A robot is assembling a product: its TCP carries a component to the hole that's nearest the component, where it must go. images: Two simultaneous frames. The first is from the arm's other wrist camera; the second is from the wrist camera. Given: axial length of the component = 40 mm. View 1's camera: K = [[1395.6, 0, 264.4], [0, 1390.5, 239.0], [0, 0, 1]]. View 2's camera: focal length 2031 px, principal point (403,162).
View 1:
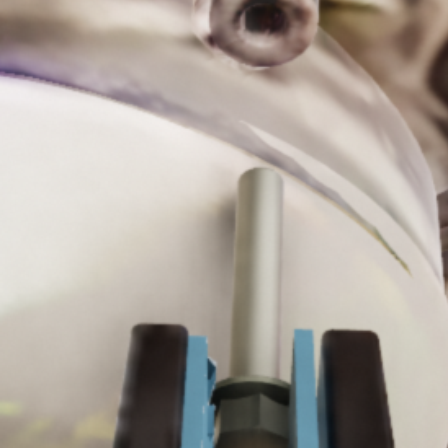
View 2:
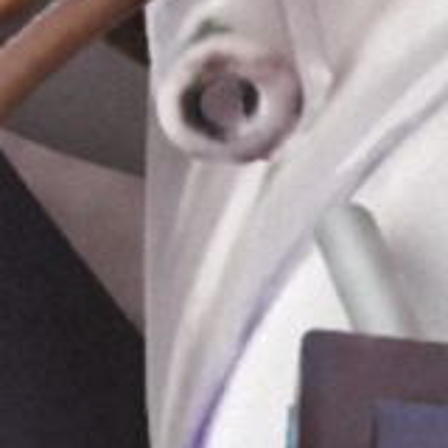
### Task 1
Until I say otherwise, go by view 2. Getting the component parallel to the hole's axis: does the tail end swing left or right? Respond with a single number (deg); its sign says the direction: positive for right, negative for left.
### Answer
-7

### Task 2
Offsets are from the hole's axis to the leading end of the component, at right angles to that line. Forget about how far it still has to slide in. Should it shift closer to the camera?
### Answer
Yes
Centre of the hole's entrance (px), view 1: (263,25)
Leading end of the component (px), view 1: (260,179)
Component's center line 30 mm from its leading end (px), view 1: (254,374)
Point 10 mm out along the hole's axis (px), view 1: (259,69)
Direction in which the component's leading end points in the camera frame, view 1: [0.02, -0.77, 0.63]
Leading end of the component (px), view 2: (343,226)
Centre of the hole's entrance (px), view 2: (231,106)
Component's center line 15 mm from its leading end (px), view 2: (385,321)
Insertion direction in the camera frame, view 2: [-0.15, -0.55, 0.82]
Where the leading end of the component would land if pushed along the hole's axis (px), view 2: (315,102)
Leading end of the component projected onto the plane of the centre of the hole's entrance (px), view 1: (268,75)
